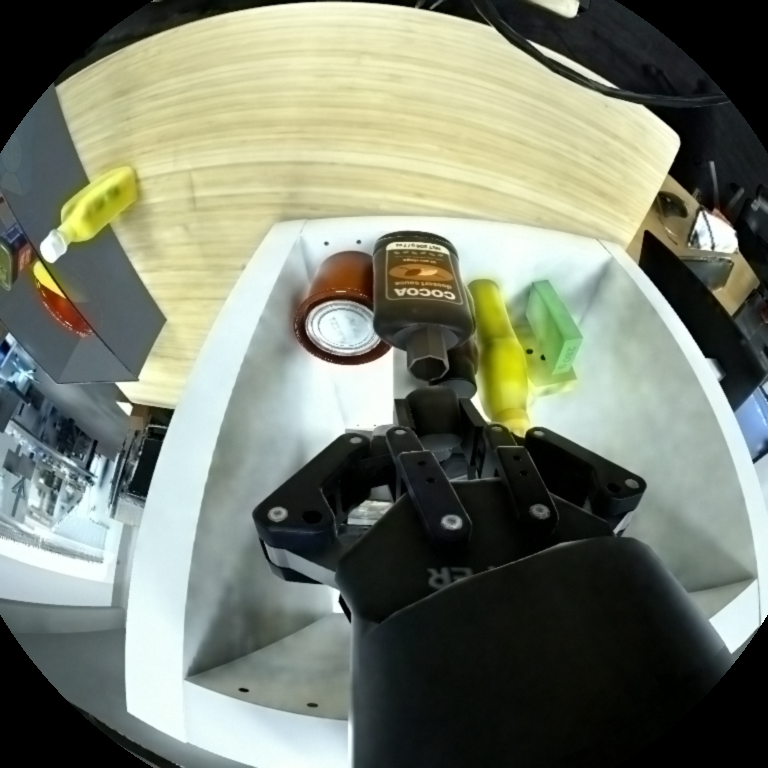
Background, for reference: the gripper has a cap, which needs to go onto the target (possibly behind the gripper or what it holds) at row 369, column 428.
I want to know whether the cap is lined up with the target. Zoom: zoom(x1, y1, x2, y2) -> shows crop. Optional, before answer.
zoom(360, 330, 500, 470)
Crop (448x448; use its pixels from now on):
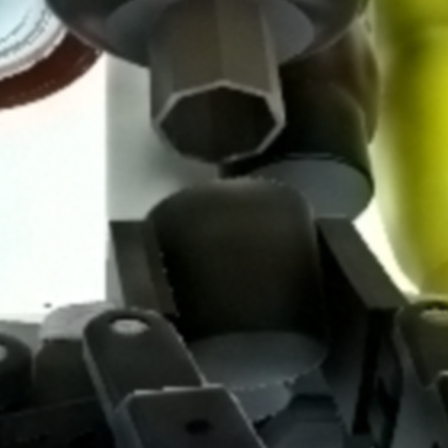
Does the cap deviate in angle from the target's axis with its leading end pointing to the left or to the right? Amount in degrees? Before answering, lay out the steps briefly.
Leading end at (227,221)
20 mm back along its center line: (237,327)
If it were straight, that would be at (234,323)
The difference has a component of 2.5 px to the right
At about 6.05 px/mm, that's 2.5 / 6.05 = 0.4 mm
Its tail end leans asin(0.4 / 20) = 1° that way, so its leading end points to the left
Final answer: 1 degree left
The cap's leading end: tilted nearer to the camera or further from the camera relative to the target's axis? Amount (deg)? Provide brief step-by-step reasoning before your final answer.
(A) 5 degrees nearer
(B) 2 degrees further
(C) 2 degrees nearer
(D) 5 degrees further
If it were straight, the cap would be seen about 57° from end-on
It's seen about 62° from end-on
Its tail end leans 62 - 57 = 5° further from the camera, so its leading end points nearer to the camera
Final answer: A
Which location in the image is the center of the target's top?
(218,125)
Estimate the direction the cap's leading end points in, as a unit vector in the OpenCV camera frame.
[-0.02, -0.85, 0.52]
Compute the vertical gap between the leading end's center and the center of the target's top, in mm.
21.4
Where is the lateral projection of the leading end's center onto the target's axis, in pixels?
(226,221)
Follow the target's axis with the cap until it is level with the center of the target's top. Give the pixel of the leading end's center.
(219,125)
